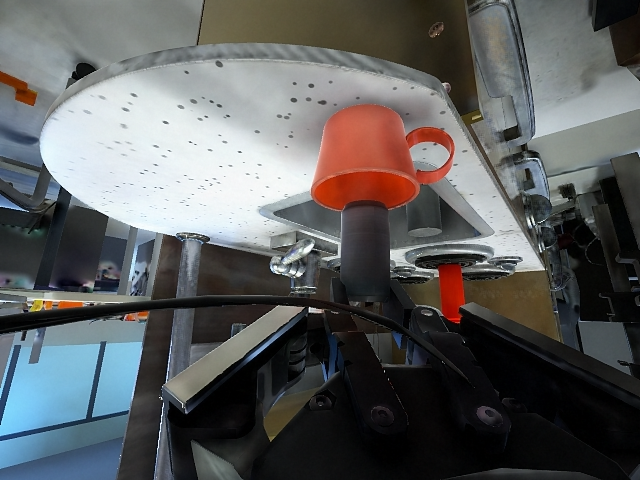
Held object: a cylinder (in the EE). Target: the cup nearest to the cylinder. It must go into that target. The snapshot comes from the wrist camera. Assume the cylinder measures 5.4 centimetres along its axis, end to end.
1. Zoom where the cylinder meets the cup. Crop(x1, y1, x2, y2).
crop(240, 120, 450, 330)
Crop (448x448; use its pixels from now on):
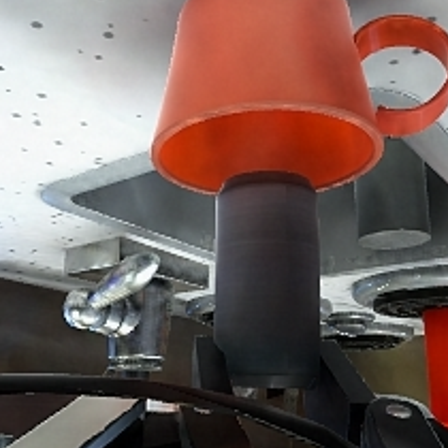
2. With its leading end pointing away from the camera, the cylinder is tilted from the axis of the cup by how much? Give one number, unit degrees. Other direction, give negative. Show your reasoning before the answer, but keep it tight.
If it were straight, the cylinder would be seen about 69° from end-on
It's seen about 72° from end-on
Its tail end leans 72 - 69 = 3° away from the camera, so its leading end points toward the camera
So: -3
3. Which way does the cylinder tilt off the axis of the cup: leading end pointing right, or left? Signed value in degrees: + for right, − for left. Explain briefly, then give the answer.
Leading end at (266, 184)
50 mm back along its center line: (266, 371)
If it were straight, that would be at (269, 371)
The difference has a component of 2.6 px left
At about 3.98 px/mm, that's 2.6 / 3.98 = 0.7 mm
Its tail end leans asin(0.7 / 50) = 1° that way, so its leading end points right
So: +1
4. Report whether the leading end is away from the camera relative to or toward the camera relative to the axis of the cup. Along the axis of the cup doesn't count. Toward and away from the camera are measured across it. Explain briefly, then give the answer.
Leading end at (266, 184), cup at (264, 160)
Gap along the axis ≈ 2.2 mm
Pushed straight in, it lands at (266, 177)
Its miss has a component of 16.6 px away from the camera
Scale that way ≈ 1.45 px/mm
Offset = 16.6 / 1.45 = 11.4 mm
So: Away
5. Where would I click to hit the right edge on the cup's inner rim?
(373, 156)
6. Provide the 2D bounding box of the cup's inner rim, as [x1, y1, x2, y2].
[159, 111, 373, 196]
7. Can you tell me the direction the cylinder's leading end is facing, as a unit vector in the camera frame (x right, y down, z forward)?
[0.03, -0.98, 0.20]
